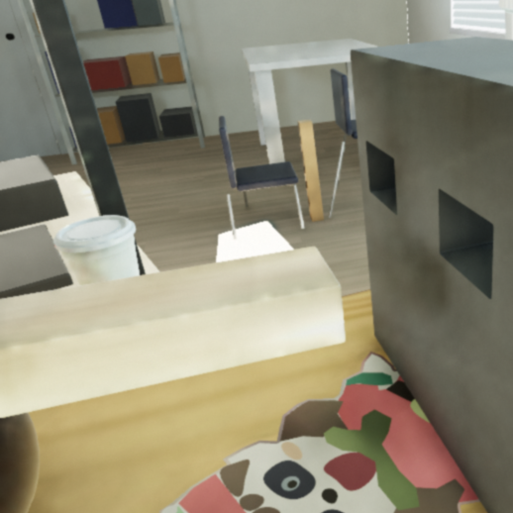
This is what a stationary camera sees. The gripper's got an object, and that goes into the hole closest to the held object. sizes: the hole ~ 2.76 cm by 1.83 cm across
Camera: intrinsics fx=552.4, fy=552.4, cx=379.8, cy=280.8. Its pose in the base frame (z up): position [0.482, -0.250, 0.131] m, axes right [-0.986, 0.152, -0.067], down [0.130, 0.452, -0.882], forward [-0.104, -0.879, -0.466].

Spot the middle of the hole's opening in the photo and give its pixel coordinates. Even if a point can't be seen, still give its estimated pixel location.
(463, 241)
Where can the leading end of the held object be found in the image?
(330, 291)
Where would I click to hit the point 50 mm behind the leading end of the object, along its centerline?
(93, 337)
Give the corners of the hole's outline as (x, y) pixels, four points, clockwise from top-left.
(438, 187), (493, 224), (491, 300), (439, 253)
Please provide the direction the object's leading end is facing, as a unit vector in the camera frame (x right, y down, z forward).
[0.94, -0.18, 0.27]
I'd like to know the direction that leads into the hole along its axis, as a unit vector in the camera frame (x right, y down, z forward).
[0.94, -0.21, 0.26]
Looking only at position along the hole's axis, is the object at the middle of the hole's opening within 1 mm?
No
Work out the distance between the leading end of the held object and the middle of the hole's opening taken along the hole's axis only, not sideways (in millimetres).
32.9 mm
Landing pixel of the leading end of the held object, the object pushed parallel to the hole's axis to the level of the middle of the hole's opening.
(459, 262)
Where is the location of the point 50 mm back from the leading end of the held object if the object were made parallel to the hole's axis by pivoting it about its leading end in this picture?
(95, 343)
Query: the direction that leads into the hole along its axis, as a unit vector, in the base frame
[-0.98, -0.18, 0.00]
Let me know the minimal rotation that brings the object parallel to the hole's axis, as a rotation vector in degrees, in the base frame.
[0, 2, 0]
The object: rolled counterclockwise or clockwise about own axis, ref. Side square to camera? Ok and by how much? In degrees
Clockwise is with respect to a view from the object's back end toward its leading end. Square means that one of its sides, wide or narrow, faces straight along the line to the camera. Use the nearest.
Clockwise, 27°
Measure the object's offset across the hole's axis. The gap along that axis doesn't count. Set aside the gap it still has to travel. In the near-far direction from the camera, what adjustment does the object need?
Move it nearer the camera.
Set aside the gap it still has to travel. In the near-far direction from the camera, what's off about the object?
It's too far from the camera.
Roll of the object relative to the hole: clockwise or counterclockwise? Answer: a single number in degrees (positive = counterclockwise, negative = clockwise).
1
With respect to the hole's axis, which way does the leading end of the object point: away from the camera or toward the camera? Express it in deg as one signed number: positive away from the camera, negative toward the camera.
1
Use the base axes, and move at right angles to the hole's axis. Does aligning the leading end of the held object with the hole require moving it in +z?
Yes
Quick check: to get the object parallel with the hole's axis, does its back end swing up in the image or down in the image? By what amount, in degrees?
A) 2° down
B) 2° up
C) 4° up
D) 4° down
A
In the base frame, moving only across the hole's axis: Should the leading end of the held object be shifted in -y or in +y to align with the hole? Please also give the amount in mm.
+y, 1.8 mm
